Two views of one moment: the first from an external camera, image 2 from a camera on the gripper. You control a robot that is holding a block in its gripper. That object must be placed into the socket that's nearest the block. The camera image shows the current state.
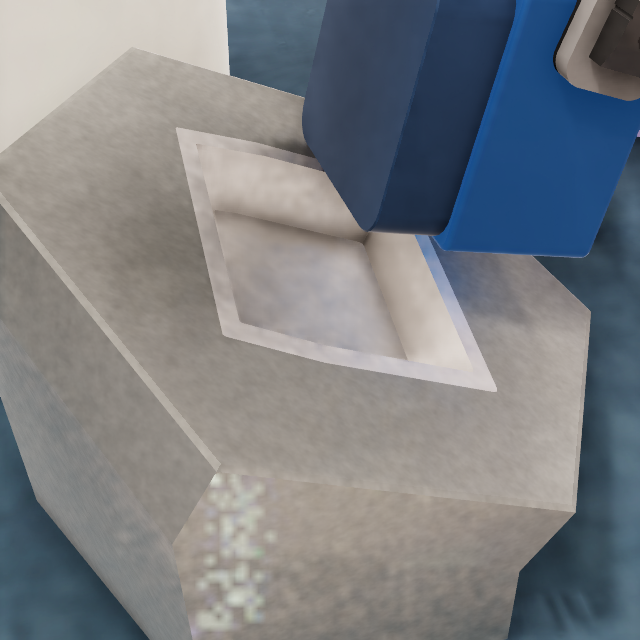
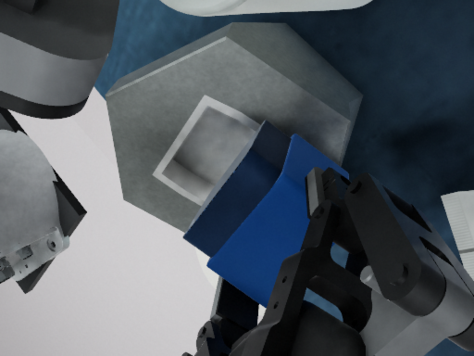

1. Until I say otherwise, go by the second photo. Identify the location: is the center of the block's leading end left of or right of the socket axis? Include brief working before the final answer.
Leading end at (275, 183), socket at (223, 166)
Gap along the axis ≈ 12.0 mm
Pushed straight in, it lands at (277, 171)
Its miss has a component of 54.1 px right
Scale that way ≈ 1.61 px/mm
Offset = 54.1 / 1.61 = 33.6 mm
Final answer: Right
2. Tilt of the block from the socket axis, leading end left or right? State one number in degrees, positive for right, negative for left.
6
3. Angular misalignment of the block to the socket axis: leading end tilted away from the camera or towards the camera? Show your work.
Leading end at (275, 183)
50 mm back along its center line: (263, 224)
If it were straight, that would be at (268, 245)
The difference has a component of 16.5 px towards the camera
At about 1.42 px/mm, that's 16.5 / 1.42 = 11.6 mm
Its rear end leans asin(11.6 / 50) = 13° that way, so its leading end points away from the camera
Final answer: Away
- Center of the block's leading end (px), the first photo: (432, 191)
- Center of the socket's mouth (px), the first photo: (329, 250)
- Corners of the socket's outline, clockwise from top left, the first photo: (194, 137), (394, 190), (474, 372), (241, 330)
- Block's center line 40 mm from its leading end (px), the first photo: (479, 40)
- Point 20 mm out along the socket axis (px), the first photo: (368, 185)
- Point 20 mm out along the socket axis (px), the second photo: (217, 186)
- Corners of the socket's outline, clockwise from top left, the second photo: (209, 102), (293, 154), (234, 218), (159, 176)
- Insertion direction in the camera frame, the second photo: [0.15, -0.61, 0.78]
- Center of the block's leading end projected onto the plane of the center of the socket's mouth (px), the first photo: (410, 227)
